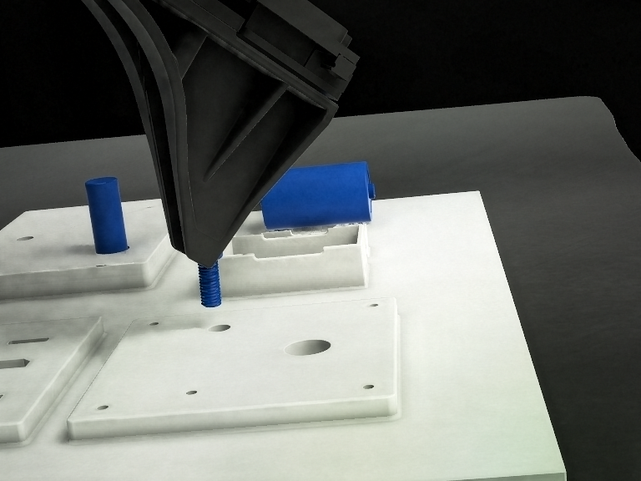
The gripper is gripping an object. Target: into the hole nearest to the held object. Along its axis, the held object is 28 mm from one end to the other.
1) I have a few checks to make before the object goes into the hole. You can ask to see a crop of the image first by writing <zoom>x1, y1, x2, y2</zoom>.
<zoom>160, 240, 280, 360</zoom>
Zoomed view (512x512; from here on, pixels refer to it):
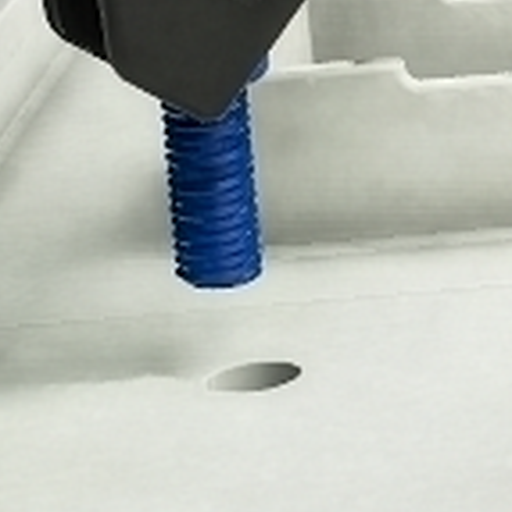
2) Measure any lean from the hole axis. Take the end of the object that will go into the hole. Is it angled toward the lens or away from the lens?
Away from the lens
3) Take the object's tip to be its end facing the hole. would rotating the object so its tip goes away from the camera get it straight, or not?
no
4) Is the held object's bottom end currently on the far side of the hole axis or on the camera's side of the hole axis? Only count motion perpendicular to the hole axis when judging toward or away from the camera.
Far side
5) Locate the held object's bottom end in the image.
(219, 273)
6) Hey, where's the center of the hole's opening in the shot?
(252, 376)
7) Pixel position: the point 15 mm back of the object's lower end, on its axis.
(206, 125)
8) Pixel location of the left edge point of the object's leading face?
(176, 278)
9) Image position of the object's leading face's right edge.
(262, 269)
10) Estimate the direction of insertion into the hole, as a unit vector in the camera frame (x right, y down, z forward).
[0.11, 0.96, 0.24]
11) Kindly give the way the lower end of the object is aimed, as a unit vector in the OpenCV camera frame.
[0.05, 0.94, 0.34]
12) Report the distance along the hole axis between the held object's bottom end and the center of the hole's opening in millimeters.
8.8 mm
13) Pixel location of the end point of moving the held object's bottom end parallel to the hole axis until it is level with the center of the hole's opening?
(231, 362)
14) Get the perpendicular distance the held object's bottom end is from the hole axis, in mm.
5.3 mm
